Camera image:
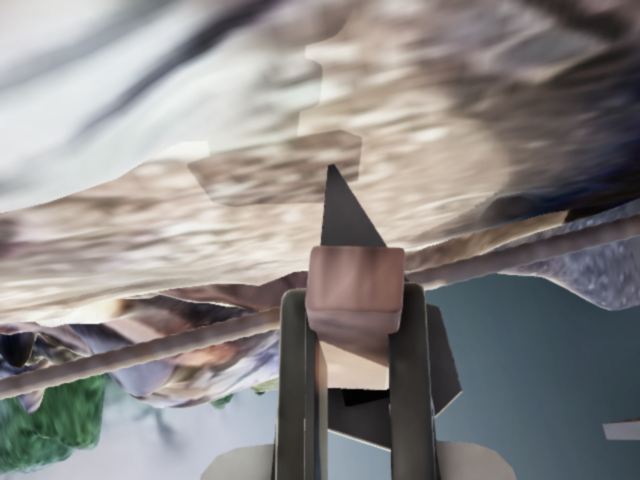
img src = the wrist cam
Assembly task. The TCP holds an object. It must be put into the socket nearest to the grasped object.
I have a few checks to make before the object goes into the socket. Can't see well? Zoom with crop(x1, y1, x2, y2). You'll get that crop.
crop(160, 200, 440, 480)
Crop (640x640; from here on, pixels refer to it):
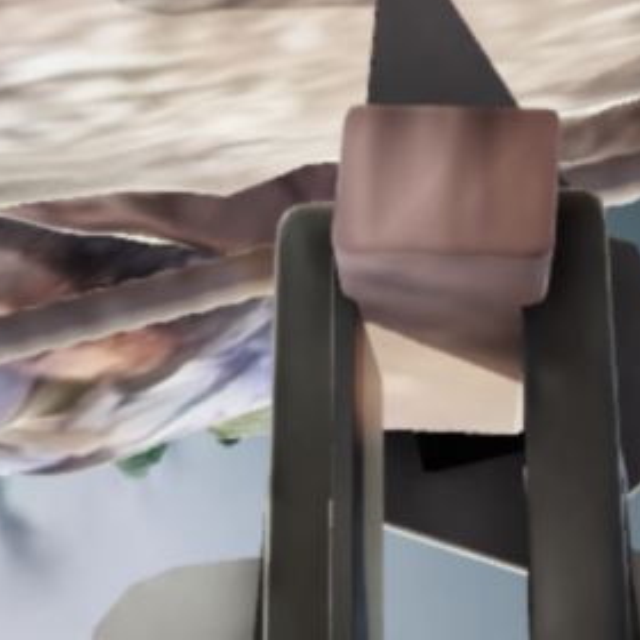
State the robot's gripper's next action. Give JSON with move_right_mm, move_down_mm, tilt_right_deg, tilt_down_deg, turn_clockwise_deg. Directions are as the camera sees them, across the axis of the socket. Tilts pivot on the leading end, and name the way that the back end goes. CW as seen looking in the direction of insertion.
{"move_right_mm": 4.8, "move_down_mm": -0.6, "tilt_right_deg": 0, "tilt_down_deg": 8, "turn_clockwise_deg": -15}
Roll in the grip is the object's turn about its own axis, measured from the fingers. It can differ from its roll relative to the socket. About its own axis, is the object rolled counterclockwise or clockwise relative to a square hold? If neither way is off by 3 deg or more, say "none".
Clockwise
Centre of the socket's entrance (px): (498, 377)
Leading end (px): (447, 381)
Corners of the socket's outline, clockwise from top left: (385, 324), (577, 281), (615, 431), (417, 475)
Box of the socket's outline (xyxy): [385, 281, 615, 475]
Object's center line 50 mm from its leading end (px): (437, 193)
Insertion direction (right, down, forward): [0.06, 0.28, 0.96]
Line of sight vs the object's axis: 14.2 deg
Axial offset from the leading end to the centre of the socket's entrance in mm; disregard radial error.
Unclear from nearly end-on: about 0 to 6 mm. A look from the side would help.
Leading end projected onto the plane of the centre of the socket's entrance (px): (448, 384)
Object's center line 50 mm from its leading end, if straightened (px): (434, 296)
